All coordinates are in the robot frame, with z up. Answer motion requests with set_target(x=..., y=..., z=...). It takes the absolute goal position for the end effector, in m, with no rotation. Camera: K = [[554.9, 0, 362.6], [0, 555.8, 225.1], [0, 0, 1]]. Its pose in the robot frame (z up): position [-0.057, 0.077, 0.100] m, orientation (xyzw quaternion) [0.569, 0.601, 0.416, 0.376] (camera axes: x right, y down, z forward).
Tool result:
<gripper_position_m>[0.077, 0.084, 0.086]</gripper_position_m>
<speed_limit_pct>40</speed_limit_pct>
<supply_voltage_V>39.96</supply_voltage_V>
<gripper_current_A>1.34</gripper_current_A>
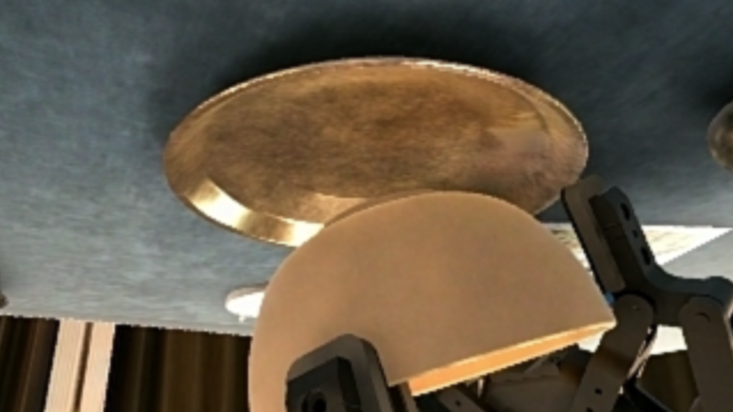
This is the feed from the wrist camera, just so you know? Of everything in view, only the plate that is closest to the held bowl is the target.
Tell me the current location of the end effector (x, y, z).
[0.077, 0.084, 0.086]
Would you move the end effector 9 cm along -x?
set_target(x=-0.013, y=0.084, z=0.086)
